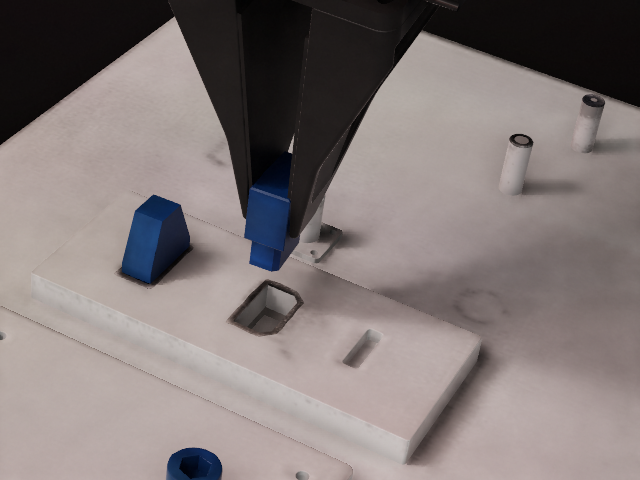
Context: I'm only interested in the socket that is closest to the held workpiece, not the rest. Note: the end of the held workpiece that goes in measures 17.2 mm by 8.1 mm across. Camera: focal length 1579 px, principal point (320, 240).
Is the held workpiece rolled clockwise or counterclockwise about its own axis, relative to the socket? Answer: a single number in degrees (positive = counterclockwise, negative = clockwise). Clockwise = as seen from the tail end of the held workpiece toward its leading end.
+5
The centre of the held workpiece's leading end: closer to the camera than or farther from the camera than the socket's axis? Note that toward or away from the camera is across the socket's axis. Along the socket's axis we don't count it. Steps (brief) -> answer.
Leading end at (275, 251), socket at (268, 309)
Gap along the axis ≈ 13.7 mm
Pushed straight in, it lands at (270, 290)
Its miss has a component of 19.1 px farther from the camera
Scale that way ≈ 2.29 px/mm
Offset = 19.1 / 2.29 = 8.3 mm
Answer: farther
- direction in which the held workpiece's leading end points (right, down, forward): [-0.12, 0.79, 0.61]
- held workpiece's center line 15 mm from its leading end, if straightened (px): (281, 207)
